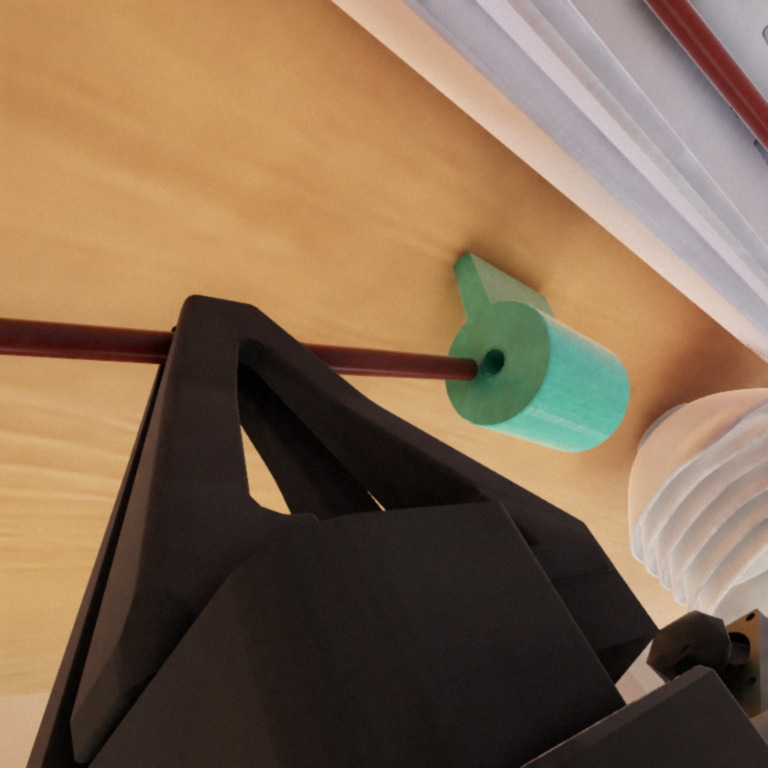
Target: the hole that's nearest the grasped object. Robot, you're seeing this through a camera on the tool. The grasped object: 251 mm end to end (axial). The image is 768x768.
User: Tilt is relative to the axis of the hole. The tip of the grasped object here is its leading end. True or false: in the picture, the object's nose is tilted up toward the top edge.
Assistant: True

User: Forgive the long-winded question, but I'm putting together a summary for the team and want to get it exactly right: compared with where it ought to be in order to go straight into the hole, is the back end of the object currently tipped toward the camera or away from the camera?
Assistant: Toward

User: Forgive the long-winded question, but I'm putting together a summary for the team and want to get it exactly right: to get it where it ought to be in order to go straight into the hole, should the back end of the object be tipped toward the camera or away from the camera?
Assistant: Away

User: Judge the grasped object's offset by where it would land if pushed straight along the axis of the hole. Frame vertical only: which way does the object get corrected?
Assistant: Toward the top

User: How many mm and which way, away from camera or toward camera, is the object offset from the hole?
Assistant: 5.6 mm away from the camera.

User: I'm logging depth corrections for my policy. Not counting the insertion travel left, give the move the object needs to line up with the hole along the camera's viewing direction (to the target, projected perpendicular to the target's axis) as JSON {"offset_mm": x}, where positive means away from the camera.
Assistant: {"offset_mm": -5.6}

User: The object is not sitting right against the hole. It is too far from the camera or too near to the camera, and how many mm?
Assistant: Too far from the camera, by 5.6 mm.
